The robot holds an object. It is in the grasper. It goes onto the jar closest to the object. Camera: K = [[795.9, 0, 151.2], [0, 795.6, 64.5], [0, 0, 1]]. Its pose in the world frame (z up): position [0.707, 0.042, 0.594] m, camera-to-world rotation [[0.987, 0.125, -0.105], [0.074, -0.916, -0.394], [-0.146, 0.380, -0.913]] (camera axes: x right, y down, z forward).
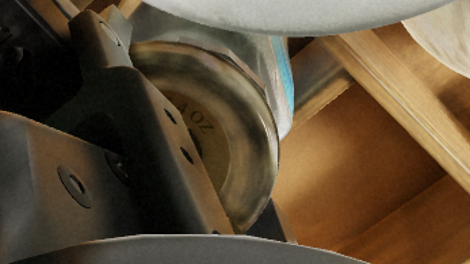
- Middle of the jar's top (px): (178, 131)
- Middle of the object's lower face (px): (164, 148)
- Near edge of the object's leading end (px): (191, 43)
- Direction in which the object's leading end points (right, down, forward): [0.13, -0.33, 0.94]
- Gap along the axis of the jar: 9 mm
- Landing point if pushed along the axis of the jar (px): (169, 130)
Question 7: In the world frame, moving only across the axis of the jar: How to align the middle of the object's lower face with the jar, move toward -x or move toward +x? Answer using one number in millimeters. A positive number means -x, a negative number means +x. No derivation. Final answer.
-2
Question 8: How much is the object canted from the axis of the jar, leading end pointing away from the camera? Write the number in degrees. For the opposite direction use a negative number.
3.5
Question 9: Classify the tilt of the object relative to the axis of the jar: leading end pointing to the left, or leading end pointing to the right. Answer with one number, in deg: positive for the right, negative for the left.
-0.3
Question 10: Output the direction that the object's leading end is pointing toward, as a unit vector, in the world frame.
[-0.01, -0.06, -1.00]
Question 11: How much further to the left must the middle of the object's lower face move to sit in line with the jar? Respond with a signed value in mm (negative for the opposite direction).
-2
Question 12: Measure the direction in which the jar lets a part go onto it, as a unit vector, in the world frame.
[0.00, 0.00, -1.00]
